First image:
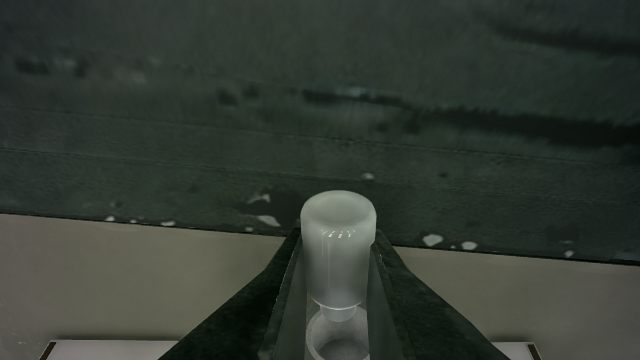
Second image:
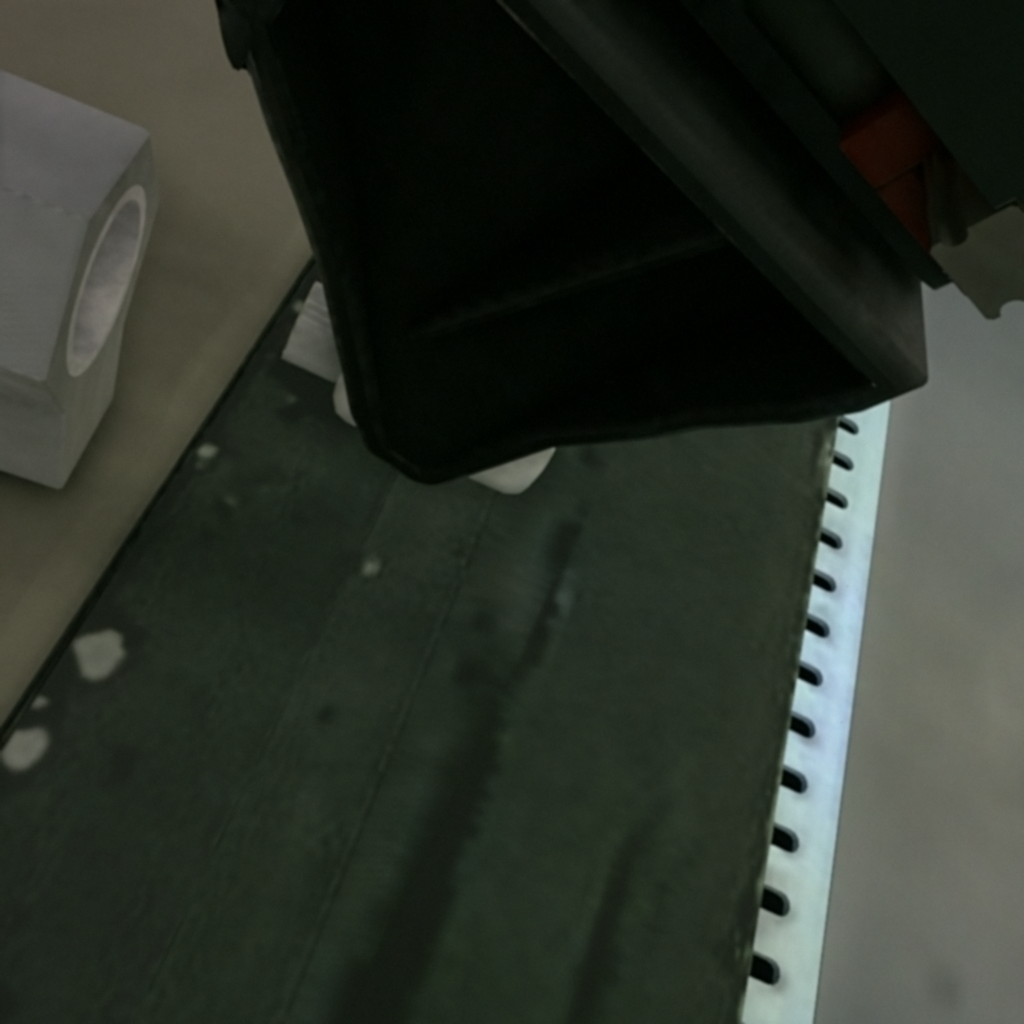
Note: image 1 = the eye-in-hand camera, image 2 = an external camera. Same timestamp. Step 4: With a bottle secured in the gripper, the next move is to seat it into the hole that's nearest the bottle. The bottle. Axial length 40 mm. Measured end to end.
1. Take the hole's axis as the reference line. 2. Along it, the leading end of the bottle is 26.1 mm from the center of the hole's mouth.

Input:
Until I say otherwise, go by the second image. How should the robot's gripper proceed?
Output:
Swing the bottle's back end 5° toward the top of the picture and 4° toward the viewer, pivoting on its leading end. Move the bottle 4.5 mm toward the bottom of the picture and 2.7 mm away from the viewer. Then guide it straight in.
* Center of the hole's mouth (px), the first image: (342, 334)
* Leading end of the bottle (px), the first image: (338, 306)
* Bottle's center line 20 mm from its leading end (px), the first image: (338, 261)
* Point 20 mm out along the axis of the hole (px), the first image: (342, 304)
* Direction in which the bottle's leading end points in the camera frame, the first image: [0.02, 0.85, 0.53]
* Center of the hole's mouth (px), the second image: (107, 281)
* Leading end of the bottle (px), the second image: (298, 319)
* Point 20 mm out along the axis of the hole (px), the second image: (247, 334)
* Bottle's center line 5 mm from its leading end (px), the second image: (331, 335)
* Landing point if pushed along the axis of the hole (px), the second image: (114, 249)
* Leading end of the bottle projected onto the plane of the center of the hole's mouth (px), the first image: (338, 347)
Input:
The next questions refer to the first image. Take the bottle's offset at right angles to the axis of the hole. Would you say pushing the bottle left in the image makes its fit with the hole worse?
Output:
Yes
